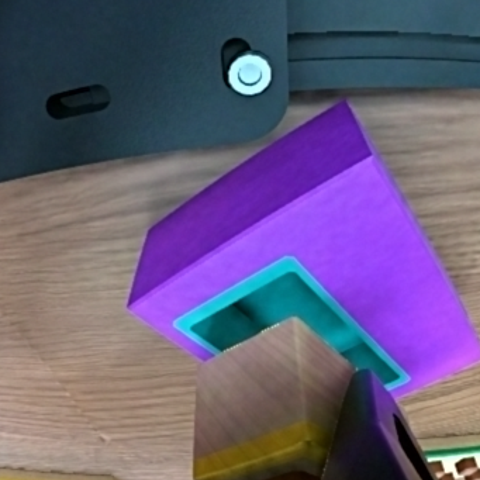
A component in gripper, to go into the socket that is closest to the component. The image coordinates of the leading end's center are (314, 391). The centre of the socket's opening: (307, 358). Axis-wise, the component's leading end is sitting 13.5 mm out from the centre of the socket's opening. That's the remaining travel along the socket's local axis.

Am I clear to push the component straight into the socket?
No. Move the component 2.3 mm away from the camera. Then slide it straight in.
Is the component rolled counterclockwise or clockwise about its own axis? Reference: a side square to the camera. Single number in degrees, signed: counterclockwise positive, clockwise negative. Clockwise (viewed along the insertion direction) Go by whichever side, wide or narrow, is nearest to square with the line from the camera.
30
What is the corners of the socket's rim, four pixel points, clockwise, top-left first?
(187, 328), (292, 269), (401, 377), (317, 413)
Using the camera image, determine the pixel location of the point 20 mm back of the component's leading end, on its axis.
(323, 455)
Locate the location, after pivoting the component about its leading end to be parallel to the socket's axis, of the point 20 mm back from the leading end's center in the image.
(324, 455)
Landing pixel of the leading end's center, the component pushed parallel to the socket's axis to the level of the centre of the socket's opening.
(309, 353)
